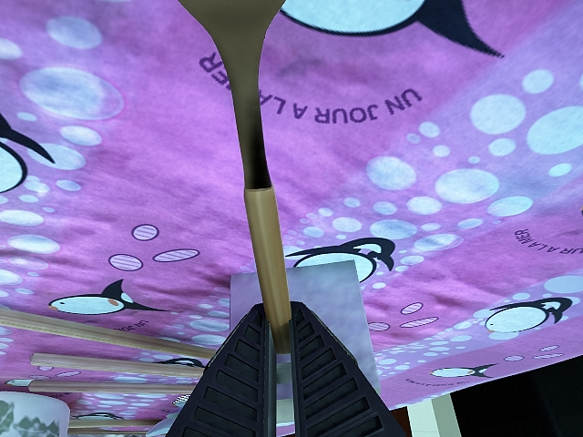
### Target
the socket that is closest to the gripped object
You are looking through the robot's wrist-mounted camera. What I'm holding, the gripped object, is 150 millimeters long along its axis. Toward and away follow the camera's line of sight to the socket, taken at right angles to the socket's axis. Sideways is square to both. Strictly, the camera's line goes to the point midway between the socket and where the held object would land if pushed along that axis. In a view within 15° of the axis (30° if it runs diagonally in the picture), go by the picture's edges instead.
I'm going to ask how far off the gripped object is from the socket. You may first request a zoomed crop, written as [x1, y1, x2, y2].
[260, 290, 370, 400]
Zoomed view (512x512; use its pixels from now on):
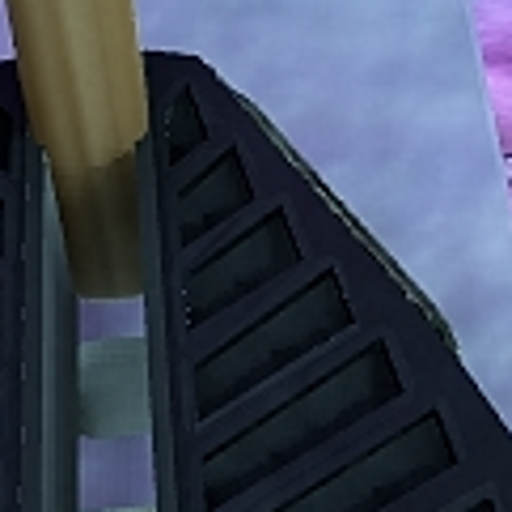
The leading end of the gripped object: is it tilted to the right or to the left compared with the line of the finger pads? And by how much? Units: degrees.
0 degrees
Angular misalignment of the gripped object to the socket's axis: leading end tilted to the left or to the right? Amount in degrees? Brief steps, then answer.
Leading end at (114,277)
30 mm back along its center line: (84,77)
If it were straight, that would be at (40,109)
The difference has a component of 54.2 px to the right
At about 17.03 px/mm, that's 54.2 / 17.03 = 3.2 mm
Its tail end leans asin(3.2 / 30) = 6° that way, so its leading end points to the left
Final answer: 6 degrees left
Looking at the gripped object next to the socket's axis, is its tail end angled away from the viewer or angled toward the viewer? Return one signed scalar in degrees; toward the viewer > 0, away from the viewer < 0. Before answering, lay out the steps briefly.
Leading end at (114,277)
30 mm back along its center line: (84,77)
If it were straight, that would be at (40,109)
The difference has a component of 9.6 px away from the viewer
At about 15.53 px/mm, that's 9.6 / 15.53 = 0.6 mm
Its tail end leans asin(0.6 / 30) = 1° that way, so its leading end points toward the viewer
Final answer: -1
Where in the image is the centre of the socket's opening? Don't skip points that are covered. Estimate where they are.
(115,386)
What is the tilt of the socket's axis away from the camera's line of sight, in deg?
17
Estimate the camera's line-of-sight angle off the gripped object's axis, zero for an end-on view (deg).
22
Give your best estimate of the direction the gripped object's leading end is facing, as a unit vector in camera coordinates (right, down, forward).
[0.05, 0.65, 0.76]
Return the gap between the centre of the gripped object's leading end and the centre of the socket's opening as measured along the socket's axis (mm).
25.6
